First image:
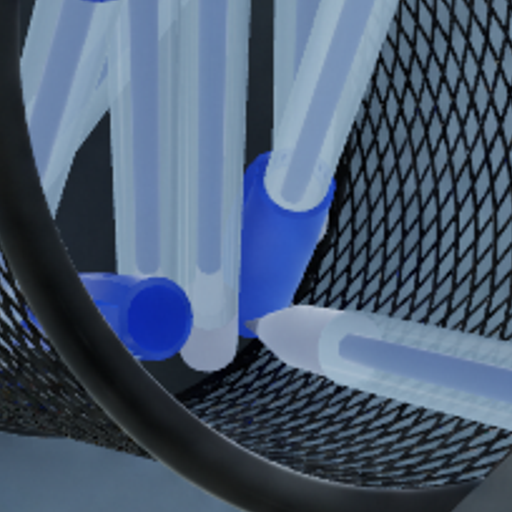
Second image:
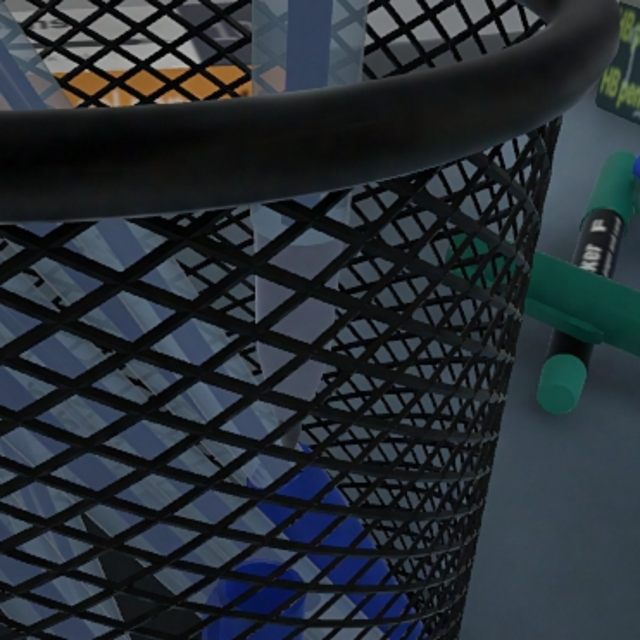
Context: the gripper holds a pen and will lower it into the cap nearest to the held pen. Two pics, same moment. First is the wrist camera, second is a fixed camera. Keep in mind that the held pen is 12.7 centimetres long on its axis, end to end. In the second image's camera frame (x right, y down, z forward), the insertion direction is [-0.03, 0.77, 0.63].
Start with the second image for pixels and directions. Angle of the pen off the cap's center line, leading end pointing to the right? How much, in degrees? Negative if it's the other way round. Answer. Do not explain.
0
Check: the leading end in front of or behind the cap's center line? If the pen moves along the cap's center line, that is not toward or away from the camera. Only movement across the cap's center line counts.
behind
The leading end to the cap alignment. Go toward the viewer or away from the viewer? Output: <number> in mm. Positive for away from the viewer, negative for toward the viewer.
-2.3
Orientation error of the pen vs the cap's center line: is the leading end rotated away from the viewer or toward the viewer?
away
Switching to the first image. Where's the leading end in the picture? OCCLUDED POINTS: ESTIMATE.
(247, 323)
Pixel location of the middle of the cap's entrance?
(156, 318)
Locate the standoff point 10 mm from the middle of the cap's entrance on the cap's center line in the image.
(199, 321)
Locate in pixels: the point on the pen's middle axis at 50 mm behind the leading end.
(477, 378)
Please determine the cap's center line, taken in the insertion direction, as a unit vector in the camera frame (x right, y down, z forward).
[-0.55, -0.03, 0.84]
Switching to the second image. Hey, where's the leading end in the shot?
(288, 459)
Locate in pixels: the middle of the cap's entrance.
(261, 588)
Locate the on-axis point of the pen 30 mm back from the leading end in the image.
(302, 156)
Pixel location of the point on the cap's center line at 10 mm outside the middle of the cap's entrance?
(263, 514)
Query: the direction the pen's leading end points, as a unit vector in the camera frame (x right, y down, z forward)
[-0.03, 0.70, 0.71]
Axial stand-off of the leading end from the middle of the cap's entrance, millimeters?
15.0 mm
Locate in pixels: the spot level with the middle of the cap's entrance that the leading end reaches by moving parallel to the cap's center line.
(282, 573)
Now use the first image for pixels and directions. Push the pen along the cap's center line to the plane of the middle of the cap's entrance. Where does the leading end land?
(182, 319)
